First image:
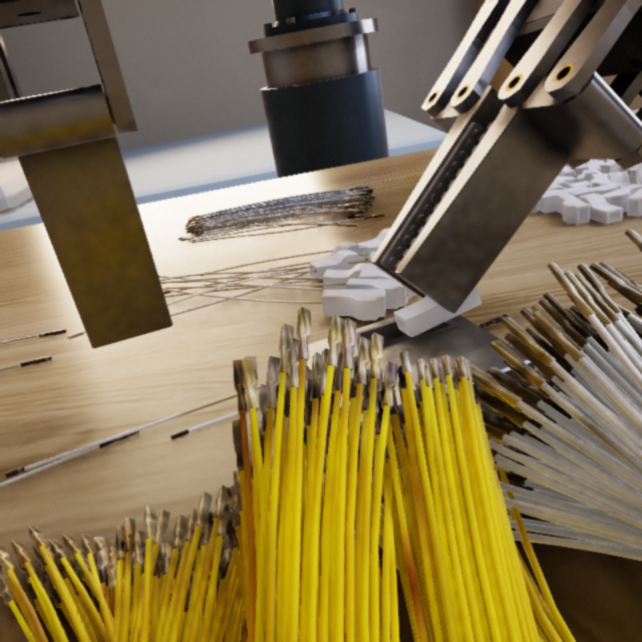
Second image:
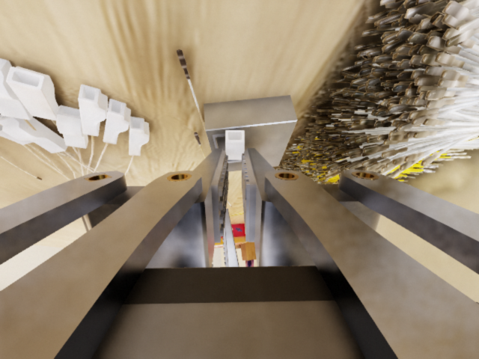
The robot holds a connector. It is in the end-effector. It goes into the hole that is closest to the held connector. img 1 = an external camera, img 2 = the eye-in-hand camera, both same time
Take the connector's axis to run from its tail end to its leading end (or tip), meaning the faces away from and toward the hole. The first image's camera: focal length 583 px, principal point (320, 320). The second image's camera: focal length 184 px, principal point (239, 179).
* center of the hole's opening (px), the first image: (398, 331)
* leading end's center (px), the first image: (440, 317)
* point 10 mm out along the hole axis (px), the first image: (395, 304)
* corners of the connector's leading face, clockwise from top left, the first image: (398, 329), (466, 297), (482, 304), (411, 338)
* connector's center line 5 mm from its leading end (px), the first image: (436, 303)
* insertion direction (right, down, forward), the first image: [0.16, 0.89, 0.42]
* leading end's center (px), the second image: (234, 141)
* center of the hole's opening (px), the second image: (228, 150)
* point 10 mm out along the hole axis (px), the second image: (230, 163)
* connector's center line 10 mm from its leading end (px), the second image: (234, 157)
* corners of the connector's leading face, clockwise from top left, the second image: (225, 129), (244, 129), (242, 150), (227, 150)
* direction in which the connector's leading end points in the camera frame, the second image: [-0.01, -0.97, 0.24]
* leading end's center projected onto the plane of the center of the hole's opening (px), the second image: (234, 137)
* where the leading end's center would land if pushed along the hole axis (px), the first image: (440, 324)
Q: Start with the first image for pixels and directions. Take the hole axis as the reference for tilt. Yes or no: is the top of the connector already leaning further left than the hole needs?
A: yes
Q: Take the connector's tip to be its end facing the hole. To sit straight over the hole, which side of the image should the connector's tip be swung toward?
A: Left
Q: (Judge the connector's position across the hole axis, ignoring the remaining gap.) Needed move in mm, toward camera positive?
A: 2.4 mm
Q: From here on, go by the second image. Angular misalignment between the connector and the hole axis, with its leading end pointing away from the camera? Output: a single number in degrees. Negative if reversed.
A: -8
